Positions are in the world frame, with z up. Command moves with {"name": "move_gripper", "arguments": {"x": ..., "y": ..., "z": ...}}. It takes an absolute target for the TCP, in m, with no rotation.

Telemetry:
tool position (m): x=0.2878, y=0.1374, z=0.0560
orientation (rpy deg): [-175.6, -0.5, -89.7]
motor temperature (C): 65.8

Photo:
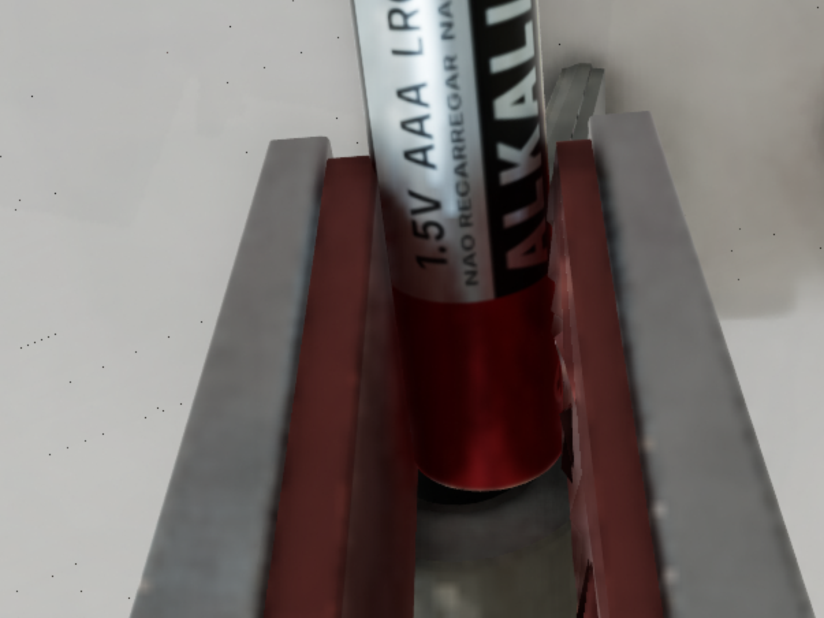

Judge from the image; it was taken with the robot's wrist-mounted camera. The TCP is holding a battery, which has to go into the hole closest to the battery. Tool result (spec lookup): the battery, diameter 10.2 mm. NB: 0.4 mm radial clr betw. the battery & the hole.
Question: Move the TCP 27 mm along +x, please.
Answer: {"name": "move_gripper", "arguments": {"x": 0.3148, "y": 0.1374, "z": 0.0560}}
